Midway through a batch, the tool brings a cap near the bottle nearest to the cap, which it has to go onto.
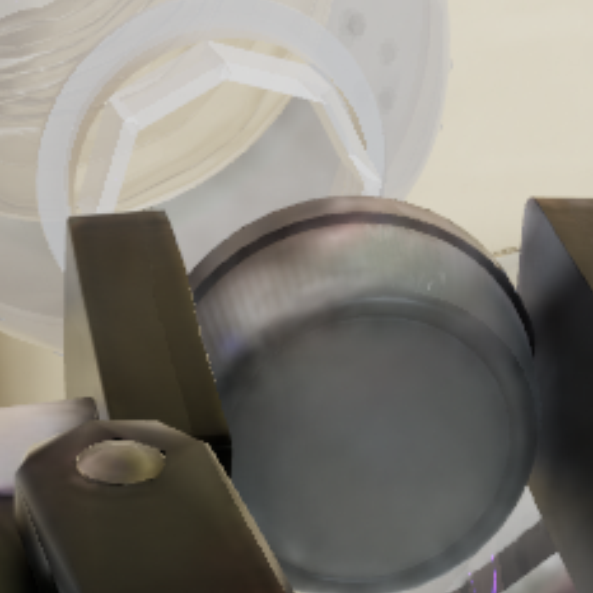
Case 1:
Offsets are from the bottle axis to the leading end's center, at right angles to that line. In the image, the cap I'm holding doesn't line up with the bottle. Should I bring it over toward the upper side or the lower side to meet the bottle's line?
upper
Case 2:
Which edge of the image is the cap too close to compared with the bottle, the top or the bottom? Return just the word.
bottom
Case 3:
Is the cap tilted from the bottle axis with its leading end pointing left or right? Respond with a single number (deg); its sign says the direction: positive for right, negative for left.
5
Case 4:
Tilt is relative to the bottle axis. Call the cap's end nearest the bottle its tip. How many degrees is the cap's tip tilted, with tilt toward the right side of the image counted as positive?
5°
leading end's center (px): x=339, y=378
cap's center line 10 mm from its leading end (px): x=364, y=441
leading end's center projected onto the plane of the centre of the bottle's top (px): x=272, y=283
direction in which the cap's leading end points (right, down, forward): [-0.08, -0.42, 0.91]
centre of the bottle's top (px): x=237, y=205
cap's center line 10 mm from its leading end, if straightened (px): x=377, y=431
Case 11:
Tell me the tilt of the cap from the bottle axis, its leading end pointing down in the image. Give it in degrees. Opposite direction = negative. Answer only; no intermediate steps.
-4
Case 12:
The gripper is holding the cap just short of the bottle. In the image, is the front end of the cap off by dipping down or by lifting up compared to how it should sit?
up
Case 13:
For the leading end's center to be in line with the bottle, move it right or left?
left
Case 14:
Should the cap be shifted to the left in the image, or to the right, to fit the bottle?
It should be shifted to the left.
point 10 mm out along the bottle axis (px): x=267, y=245
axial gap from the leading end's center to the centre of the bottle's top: 20.7 mm
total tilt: 7°
